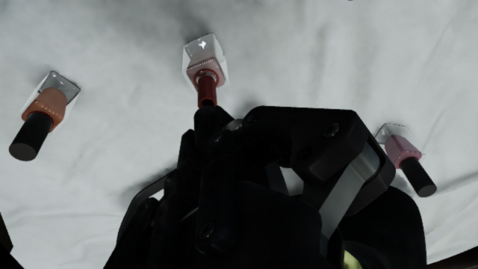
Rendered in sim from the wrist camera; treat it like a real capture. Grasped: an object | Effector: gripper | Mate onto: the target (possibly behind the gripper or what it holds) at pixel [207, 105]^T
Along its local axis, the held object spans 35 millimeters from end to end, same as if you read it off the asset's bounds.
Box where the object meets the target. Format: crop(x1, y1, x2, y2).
crop(150, 70, 250, 170)
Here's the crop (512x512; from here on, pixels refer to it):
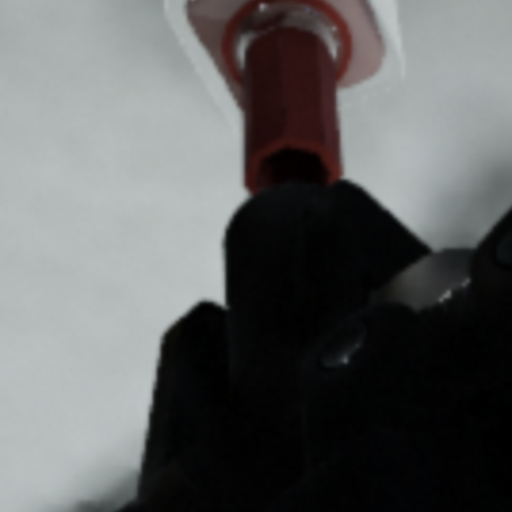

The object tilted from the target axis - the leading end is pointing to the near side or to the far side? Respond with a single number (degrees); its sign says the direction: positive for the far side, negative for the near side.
8

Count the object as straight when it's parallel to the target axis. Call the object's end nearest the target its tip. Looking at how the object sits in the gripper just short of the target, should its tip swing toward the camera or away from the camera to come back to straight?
Its tip should swing 8° toward the camera.

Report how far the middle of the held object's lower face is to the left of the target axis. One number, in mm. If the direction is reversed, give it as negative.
0.2

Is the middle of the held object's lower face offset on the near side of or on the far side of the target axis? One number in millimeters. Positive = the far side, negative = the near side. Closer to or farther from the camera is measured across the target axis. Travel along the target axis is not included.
-2.7

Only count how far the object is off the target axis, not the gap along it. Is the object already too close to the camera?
Yes

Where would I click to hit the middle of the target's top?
[293, 178]

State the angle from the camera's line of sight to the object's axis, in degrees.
29°

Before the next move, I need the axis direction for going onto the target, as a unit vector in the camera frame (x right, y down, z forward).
[-0.10, -0.64, 0.76]

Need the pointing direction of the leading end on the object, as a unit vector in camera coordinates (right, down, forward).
[-0.14, -0.52, 0.84]

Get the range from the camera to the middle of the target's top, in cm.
22.4 cm

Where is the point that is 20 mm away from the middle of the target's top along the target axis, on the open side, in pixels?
[297, 275]

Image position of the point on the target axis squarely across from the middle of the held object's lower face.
[297, 262]

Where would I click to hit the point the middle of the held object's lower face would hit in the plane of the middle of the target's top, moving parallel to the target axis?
[290, 160]
